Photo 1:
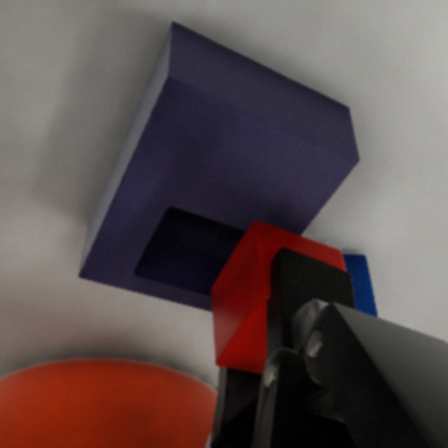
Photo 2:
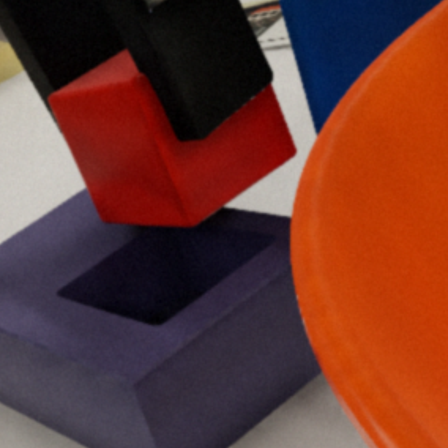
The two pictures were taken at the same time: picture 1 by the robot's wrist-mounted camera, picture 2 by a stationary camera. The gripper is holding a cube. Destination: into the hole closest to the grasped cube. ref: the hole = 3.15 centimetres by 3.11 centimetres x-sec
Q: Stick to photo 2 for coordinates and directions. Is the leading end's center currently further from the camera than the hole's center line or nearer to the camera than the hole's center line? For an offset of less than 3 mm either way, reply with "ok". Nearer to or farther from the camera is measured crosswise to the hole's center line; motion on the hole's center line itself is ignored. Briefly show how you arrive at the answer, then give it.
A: Photo 2: leading end at [196, 191], hole at [161, 266]
Photo 1: leading end at [275, 269], hole at [200, 257]
Let g be the gap along the axis, d the offset away from photo 2's camera, and s the offset to the right in photo 2
s ≈ 10.7 mm
In photo 2 it looks 12.1 mm out along the axis: 0.9 g + 0.44 d - 0.01 s = 12.1
In photo 1 it looks 21.7 mm across the axis (right is positive): 0.84 d + 0.54 s = 21.7
Solving: g = 4.3 mm, d = 19.0 mm
=> further
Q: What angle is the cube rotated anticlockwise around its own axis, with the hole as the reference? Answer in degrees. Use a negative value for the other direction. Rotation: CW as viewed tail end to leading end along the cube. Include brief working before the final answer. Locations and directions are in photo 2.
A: Across its leading end, its midline runs from [142, 228] to [247, 156]
Matched to the hole, that would run from [143, 228] to [247, 156]
So it's rolled about 1° clockwise
=> -1
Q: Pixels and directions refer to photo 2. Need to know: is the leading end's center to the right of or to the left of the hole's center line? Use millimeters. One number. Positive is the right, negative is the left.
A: 10.7
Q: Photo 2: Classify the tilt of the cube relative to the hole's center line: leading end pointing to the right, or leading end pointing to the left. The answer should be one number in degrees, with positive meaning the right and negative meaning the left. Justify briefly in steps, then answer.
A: Leading end at [196, 191]
10 mm back along its center line: [178, 146]
If it were straight, that would be at [182, 146]
The difference has a component of 3.4 px to the left
At about 5.26 px/mm, that's 3.4 / 5.26 = 0.6 mm
Its tail end leans asin(0.6 / 10) = 3° that way, so its leading end points to the right
=> 3
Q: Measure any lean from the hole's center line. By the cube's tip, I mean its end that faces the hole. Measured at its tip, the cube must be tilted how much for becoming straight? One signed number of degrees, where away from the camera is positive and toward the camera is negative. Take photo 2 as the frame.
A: +5°
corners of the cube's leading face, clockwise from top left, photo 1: [253, 216], [343, 249], [294, 312], [208, 288]
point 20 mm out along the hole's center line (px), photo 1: [199, 311]
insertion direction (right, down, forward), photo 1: [-0.11, -0.80, 0.59]
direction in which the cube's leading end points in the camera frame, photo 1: [-0.17, -0.74, 0.66]
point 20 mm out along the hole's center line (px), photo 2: [129, 173]
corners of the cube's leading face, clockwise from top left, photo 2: [100, 225], [200, 157], [301, 154], [192, 231]
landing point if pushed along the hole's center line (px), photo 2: [202, 209]
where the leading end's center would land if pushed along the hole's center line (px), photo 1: [274, 258]
